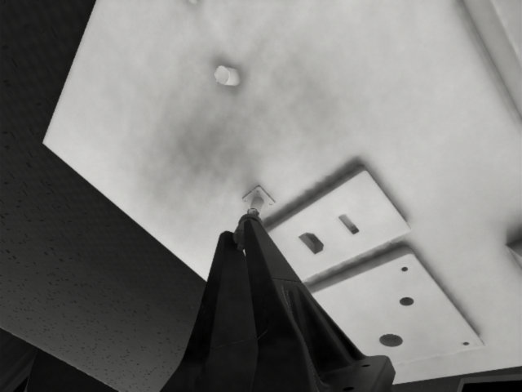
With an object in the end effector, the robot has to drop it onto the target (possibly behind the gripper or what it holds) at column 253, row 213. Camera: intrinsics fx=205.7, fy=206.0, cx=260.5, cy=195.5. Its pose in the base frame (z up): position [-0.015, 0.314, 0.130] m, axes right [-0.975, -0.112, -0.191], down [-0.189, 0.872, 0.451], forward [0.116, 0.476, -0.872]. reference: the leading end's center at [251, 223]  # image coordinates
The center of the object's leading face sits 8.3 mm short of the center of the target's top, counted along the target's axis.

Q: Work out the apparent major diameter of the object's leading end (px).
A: 25 px

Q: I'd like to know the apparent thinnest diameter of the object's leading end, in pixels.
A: 20 px

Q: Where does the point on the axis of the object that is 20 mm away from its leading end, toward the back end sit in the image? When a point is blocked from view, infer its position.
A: [242, 245]

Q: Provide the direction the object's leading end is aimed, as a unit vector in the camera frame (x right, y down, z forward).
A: [0.20, -0.44, 0.88]

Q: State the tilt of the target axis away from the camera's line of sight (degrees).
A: 34.6°

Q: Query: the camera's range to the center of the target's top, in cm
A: 13.0 cm

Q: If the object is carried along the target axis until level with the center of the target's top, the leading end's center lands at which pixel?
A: [254, 216]

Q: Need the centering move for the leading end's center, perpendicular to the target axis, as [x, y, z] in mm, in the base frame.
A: [0.9, -1.9, 0.0]

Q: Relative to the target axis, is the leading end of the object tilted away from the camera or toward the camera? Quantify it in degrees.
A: away, 0.5°

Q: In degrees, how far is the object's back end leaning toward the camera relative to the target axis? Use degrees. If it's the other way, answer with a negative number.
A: +0.5

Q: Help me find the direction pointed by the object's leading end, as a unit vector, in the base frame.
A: [-0.01, 0.01, -1.00]

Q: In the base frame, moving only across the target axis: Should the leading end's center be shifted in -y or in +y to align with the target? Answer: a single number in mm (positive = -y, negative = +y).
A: +2

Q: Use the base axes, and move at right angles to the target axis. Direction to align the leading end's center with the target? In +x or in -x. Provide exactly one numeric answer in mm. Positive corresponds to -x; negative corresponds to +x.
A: -1

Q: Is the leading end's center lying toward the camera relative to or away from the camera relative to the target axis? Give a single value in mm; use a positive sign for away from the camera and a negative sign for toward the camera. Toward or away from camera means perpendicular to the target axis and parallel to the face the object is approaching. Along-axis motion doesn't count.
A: +2

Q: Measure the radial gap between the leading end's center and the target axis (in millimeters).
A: 2 mm
